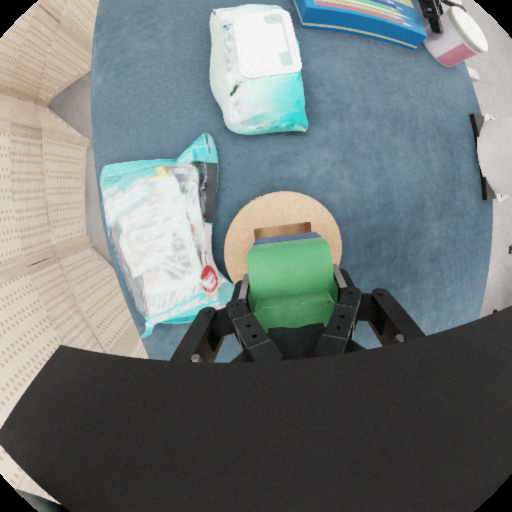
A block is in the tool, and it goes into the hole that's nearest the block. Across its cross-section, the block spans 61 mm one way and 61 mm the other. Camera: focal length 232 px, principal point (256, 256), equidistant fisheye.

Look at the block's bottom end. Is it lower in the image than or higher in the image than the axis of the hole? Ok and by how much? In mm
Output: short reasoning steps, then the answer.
Leading end at (289, 263), hole at (285, 253)
Gap along the axis ≈ 23.9 mm
Pushed straight in, it lands at (285, 258)
Its miss has a component of 4.7 px down in the image
Scale that way ≈ 0.86 px/mm
Offset = 4.7 / 0.86 = 5.5 mm
Answer: Lower, 5.5 mm
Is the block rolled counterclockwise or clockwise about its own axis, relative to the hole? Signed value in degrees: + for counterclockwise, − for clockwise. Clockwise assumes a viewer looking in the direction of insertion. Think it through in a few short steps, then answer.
Across its leading end, its midline runs from (260, 267) to (318, 260)
Matched to the hole, that would run from (260, 266) to (318, 260)
So it's rolled about 1° counterclockwise
Answer: 1
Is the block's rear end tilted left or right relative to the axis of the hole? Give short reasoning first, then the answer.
Leading end at (289, 263)
50 mm back along its center line: (291, 279)
If it were straight, that would be at (301, 280)
The difference has a component of 9.6 px left
At about 1.17 px/mm, that's 9.6 / 1.17 = 8.2 mm
Its rear end leans asin(8.2 / 50) = 9° that way, so its leading end points right
Answer: Left
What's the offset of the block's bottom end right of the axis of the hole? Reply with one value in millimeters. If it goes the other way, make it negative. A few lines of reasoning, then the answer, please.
Leading end at (289, 263), hole at (285, 253)
Gap along the axis ≈ 23.9 mm
Pushed straight in, it lands at (285, 258)
Its miss has a component of 0.2 px right
Scale that way ≈ 0.87 px/mm
Offset = 0.2 / 0.87 = 0.2 mm
Answer: 0.2
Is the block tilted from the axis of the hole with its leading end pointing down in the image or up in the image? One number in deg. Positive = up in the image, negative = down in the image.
-1
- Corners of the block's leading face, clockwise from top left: (256, 238), (316, 231), (320, 288), (264, 294)
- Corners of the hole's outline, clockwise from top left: (253, 228), (310, 221), (314, 275), (260, 284)
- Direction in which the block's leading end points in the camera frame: [0.11, -0.22, 0.97]
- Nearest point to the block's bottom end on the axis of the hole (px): (289, 258)
